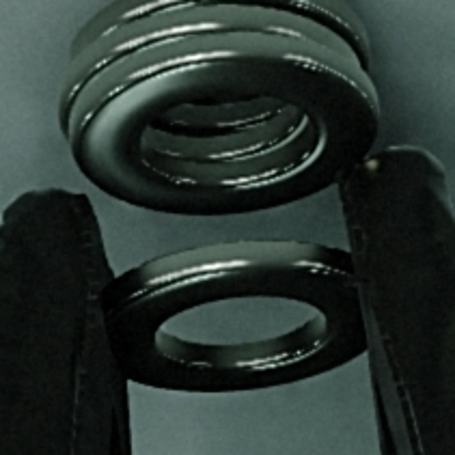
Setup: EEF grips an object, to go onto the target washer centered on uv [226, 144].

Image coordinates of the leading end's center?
(238, 307)
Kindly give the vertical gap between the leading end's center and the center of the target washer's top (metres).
0.0075
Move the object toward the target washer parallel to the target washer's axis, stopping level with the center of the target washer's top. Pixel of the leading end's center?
(229, 206)
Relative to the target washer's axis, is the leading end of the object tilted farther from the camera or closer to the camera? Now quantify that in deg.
1° closer
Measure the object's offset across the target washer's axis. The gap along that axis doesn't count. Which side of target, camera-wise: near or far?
Far.
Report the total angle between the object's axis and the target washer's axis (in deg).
1
